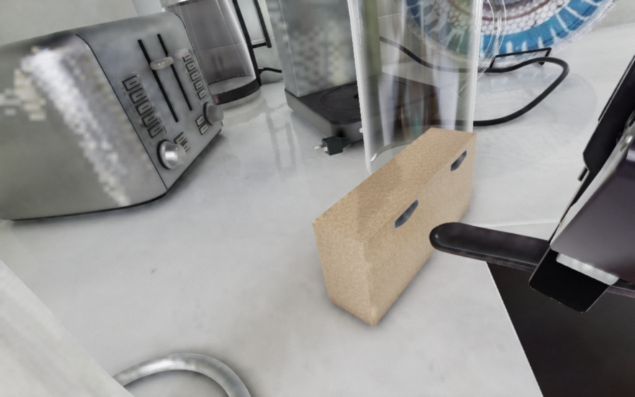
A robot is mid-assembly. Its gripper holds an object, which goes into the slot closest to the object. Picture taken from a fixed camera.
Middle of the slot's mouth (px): [406, 215]
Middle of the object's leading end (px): [431, 232]
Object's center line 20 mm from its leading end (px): [467, 240]
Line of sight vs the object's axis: 67.1°
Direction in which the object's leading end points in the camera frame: [-0.71, -0.16, 0.68]
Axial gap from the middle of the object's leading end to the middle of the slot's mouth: 21.3 mm
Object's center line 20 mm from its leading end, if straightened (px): [467, 244]
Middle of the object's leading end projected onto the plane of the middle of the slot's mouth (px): [398, 220]

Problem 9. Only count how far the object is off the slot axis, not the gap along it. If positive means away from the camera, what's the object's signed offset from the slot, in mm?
-8.6 mm

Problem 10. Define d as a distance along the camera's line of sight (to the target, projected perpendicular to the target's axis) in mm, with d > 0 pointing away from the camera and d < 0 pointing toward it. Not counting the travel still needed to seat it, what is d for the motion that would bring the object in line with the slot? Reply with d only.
8.6

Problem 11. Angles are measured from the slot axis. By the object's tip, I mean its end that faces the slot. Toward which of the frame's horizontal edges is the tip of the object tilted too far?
Toward the bottom edge

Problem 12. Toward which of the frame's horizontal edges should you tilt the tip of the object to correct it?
Toward the top edge

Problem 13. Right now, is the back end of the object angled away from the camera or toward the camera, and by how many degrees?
Toward the camera, 3.5 degrees

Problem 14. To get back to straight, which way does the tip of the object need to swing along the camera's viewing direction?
Toward the camera
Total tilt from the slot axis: 6.2°
